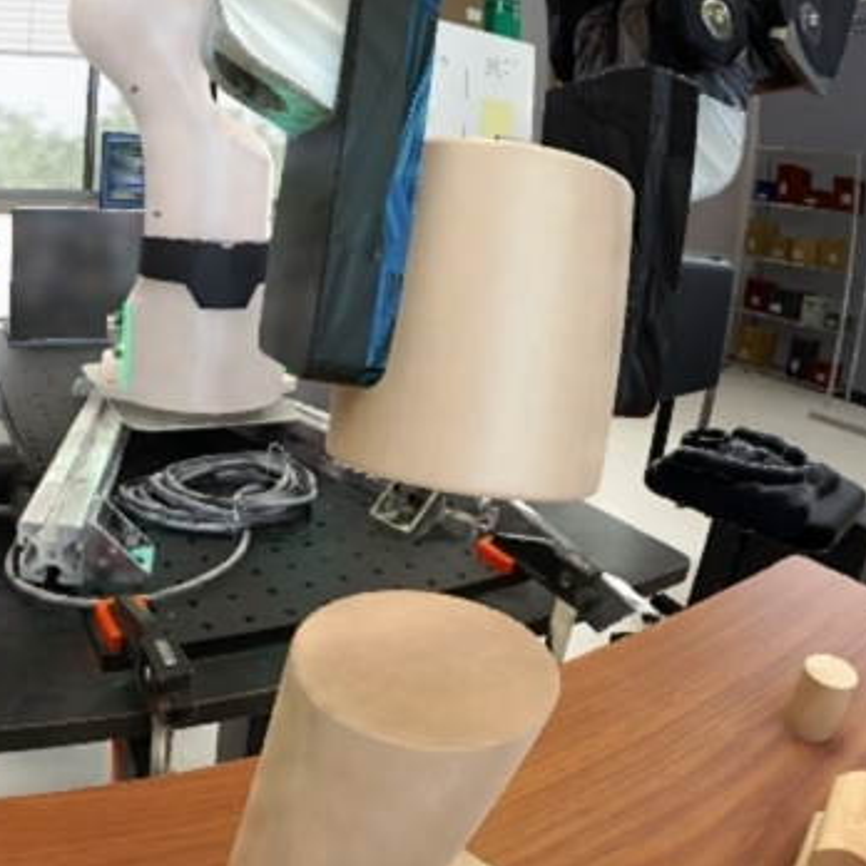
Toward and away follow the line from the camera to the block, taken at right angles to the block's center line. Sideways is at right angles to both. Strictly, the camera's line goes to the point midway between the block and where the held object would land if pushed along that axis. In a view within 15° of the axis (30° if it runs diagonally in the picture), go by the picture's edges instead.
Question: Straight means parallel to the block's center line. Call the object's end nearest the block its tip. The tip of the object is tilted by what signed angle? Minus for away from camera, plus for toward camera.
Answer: +11°
